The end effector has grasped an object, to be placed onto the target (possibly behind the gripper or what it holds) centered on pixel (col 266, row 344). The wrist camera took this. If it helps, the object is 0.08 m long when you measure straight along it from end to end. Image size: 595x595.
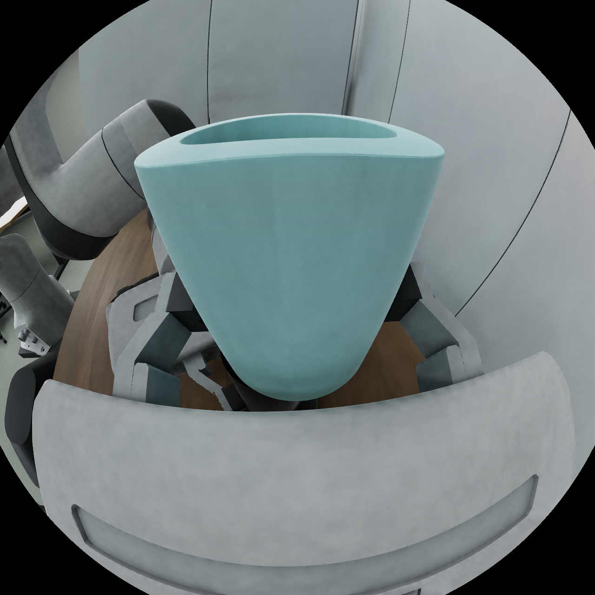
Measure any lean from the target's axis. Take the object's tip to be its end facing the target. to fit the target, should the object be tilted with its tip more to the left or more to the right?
left
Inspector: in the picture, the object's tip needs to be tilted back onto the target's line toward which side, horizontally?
Left
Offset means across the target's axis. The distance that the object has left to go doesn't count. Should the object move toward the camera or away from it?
toward
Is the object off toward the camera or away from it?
away
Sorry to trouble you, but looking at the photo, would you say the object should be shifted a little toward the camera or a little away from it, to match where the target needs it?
toward
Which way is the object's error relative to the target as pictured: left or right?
Right
